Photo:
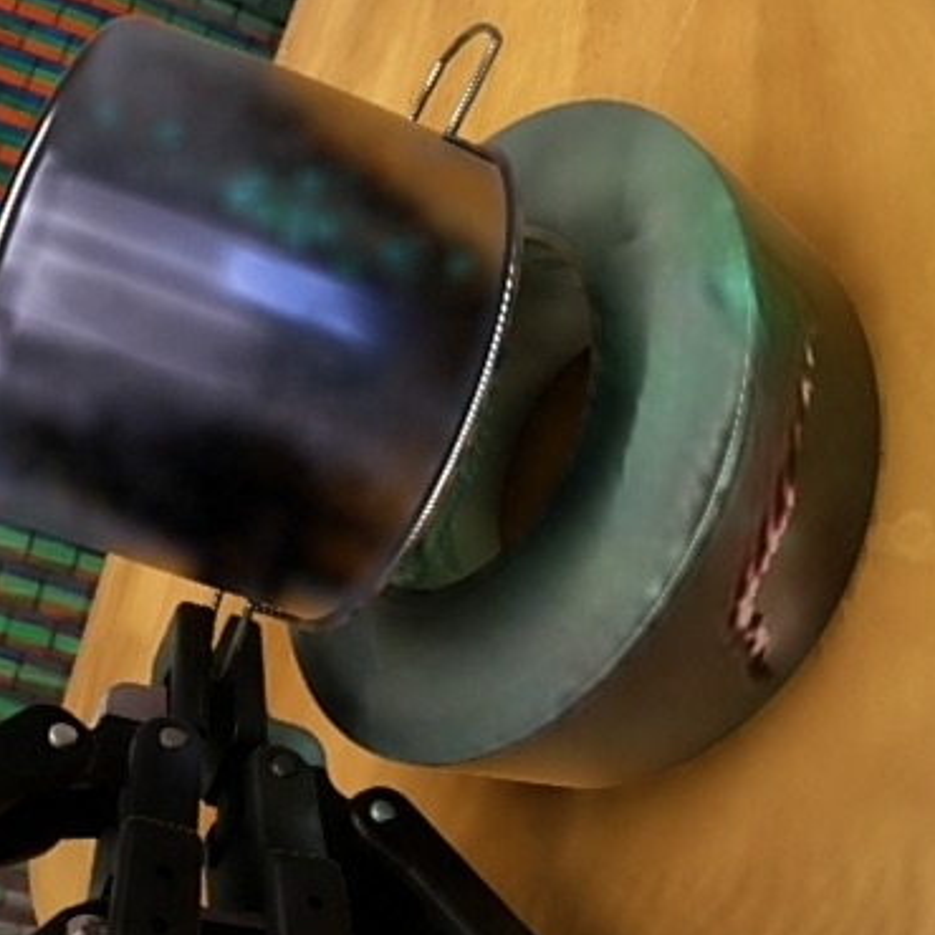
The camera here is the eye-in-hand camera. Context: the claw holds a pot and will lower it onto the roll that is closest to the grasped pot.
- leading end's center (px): (388, 383)
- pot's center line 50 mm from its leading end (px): (130, 286)
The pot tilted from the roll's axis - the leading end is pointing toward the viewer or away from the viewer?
toward
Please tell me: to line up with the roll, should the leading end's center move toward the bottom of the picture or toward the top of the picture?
up
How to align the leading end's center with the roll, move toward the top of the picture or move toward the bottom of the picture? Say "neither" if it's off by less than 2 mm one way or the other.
neither
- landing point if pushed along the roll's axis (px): (466, 417)
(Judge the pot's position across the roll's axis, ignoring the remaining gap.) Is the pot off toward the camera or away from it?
toward
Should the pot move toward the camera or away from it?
away
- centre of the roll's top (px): (454, 406)
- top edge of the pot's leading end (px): (476, 149)
